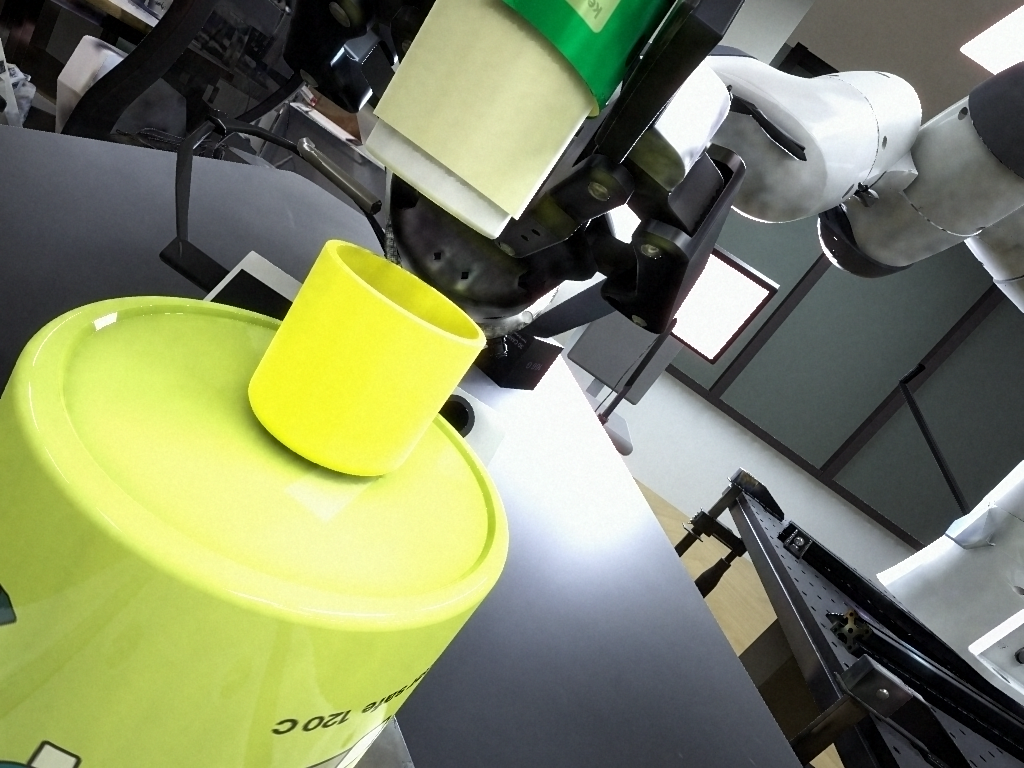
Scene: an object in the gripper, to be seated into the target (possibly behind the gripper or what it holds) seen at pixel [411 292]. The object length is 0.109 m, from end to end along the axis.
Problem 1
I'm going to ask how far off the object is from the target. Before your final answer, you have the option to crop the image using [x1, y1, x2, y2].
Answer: [170, 40, 690, 560]
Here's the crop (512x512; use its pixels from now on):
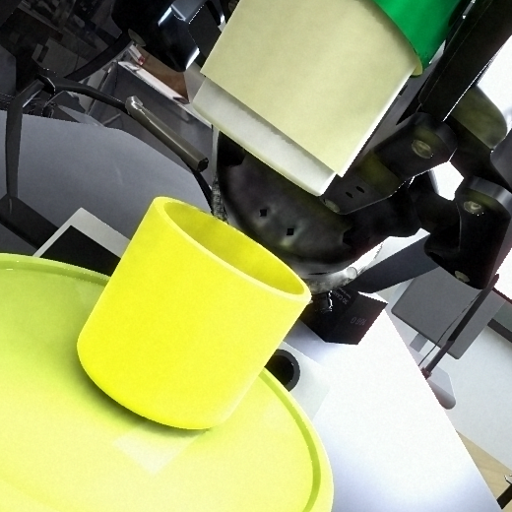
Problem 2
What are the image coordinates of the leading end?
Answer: [257, 154]
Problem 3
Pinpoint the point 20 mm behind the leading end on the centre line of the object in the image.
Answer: [326, 42]
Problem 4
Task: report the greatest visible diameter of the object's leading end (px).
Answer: 159 px
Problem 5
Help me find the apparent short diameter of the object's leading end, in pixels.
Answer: 6 px
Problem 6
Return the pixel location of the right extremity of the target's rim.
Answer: [304, 290]
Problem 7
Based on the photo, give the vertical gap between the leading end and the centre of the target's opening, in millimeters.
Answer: 15.1 mm
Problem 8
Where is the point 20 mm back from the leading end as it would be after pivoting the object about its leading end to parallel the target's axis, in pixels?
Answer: [325, 41]
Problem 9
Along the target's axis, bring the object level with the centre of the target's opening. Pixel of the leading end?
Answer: [211, 230]
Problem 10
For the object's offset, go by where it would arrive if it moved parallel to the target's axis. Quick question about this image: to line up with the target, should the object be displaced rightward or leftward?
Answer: It should be displaced rightward.
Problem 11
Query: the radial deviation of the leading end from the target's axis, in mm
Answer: 5.3 mm
